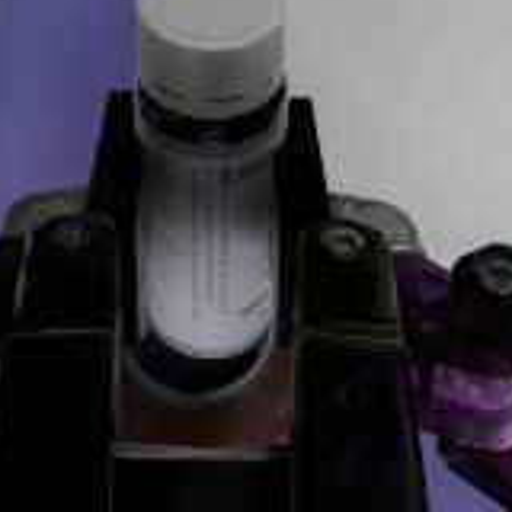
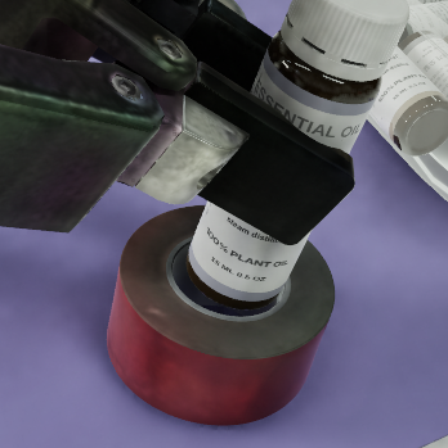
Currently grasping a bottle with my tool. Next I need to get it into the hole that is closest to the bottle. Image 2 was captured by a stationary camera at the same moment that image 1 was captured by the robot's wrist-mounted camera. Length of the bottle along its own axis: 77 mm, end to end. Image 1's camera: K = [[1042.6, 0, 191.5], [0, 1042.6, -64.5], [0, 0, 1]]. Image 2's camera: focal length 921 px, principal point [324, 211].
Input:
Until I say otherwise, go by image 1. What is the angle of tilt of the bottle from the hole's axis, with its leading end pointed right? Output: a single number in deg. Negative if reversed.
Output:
0.5
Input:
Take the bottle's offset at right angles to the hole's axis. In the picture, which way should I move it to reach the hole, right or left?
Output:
left
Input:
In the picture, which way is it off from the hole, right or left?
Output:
right
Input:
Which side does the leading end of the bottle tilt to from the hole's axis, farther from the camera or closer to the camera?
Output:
closer
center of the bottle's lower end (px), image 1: [210, 311]
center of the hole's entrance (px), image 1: [197, 320]
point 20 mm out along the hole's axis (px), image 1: [197, 267]
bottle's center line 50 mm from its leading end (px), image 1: [210, 127]
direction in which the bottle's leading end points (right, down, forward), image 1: [0.01, 0.80, 0.61]
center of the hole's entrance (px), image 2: [228, 274]
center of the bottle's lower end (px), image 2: [233, 275]
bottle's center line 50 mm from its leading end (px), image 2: [308, 104]
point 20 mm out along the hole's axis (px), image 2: [245, 211]
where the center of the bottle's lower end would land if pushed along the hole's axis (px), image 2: [231, 282]
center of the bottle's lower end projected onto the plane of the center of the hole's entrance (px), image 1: [210, 317]
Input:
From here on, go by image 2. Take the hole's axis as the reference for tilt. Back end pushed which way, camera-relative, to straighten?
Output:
Toward the camera.
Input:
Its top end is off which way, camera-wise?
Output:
Away from the camera.
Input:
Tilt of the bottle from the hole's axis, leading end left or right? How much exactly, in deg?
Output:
left, 6.6 degrees
